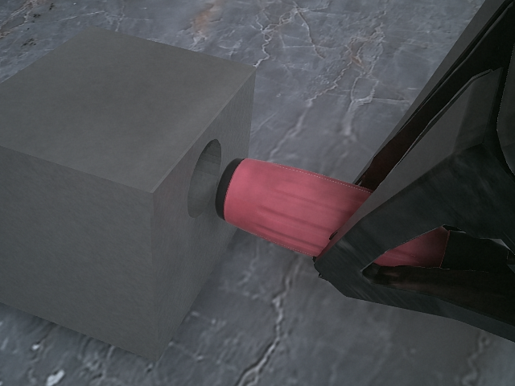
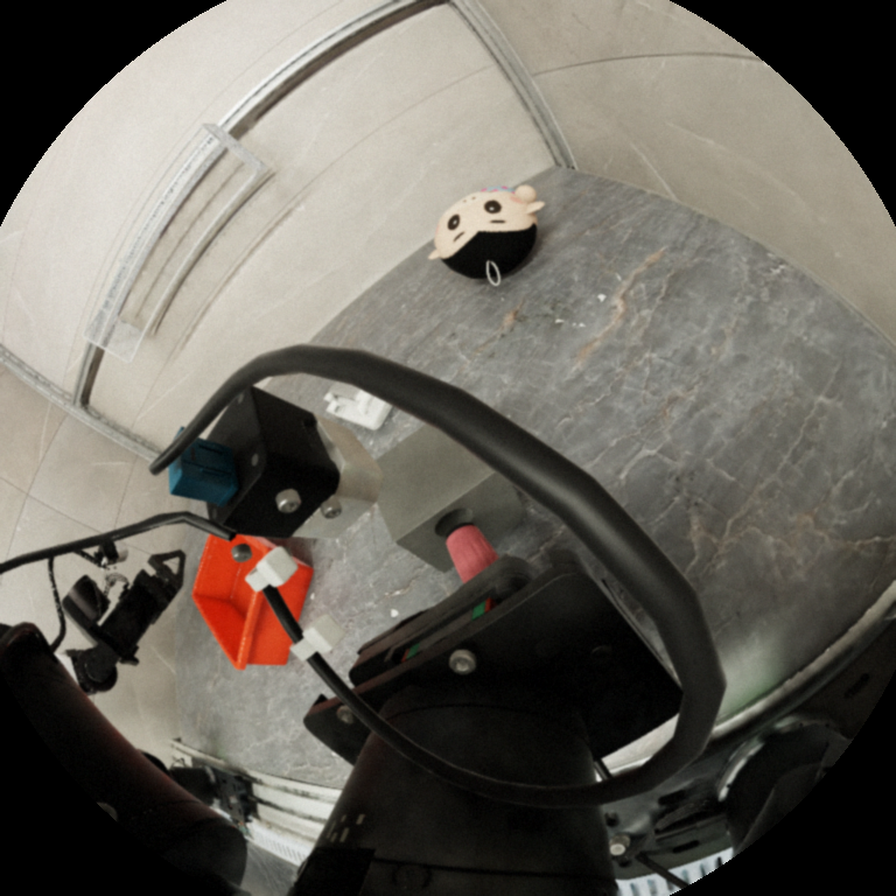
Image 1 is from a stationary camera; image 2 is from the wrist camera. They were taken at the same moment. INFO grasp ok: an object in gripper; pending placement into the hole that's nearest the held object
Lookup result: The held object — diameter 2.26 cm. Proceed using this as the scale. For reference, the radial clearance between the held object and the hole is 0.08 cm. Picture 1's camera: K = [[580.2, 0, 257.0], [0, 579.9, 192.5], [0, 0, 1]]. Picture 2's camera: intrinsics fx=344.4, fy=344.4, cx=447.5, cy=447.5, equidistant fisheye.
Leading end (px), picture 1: [223, 185]
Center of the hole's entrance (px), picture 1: [205, 179]
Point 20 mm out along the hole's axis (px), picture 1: [269, 198]
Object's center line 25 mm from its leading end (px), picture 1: [304, 211]
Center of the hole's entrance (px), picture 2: [454, 522]
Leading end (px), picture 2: [458, 530]
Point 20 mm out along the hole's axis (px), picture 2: [470, 549]
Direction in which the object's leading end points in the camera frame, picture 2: [-0.40, -0.62, 0.68]
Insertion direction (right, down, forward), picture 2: [-0.43, -0.60, 0.68]
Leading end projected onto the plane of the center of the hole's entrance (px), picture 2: [454, 523]
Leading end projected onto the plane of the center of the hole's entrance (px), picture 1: [205, 180]

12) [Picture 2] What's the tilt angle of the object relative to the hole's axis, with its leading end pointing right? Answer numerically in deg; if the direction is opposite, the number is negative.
2

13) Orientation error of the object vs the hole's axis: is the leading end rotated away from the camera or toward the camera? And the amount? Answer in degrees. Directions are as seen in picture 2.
0 degrees

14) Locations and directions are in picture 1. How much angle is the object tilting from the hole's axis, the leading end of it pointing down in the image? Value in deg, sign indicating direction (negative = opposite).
-1
